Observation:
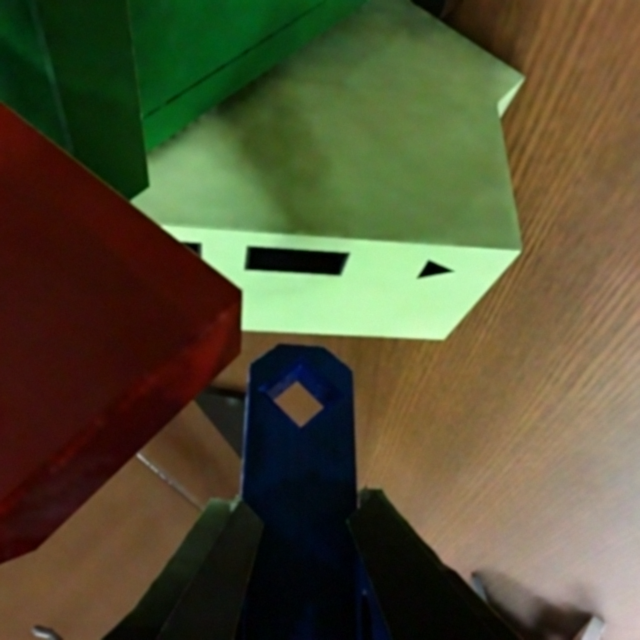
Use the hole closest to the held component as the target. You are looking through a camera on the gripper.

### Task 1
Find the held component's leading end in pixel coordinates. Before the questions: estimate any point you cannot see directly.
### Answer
[299, 355]

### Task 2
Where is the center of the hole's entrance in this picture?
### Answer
[296, 261]

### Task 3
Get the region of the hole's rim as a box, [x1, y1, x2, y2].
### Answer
[247, 246, 346, 275]

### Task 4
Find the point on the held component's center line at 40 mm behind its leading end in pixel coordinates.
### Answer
[296, 590]

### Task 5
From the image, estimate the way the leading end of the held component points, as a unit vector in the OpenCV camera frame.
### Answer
[0.00, -0.84, 0.54]

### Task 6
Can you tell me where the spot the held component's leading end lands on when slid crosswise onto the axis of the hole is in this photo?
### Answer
[296, 362]

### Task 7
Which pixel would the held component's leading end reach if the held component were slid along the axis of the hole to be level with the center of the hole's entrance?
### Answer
[298, 253]

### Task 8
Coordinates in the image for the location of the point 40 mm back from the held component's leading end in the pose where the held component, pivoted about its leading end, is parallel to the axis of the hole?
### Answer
[301, 594]

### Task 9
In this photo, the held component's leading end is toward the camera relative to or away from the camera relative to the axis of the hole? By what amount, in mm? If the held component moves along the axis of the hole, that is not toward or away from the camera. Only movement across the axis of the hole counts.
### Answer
toward, 3.3 mm

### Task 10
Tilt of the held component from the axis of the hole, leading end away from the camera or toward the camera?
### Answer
away

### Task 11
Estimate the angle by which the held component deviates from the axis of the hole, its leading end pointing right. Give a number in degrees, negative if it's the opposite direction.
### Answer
1.1

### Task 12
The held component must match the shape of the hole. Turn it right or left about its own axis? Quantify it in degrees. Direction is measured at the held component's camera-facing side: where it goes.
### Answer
right, 0.8°

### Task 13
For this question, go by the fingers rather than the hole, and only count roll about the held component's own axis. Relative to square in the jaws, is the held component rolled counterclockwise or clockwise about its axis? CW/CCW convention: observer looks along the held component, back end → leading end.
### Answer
clockwise

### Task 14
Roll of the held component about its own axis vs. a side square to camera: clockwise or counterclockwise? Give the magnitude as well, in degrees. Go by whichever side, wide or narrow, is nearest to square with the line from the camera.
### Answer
clockwise, 6.5°
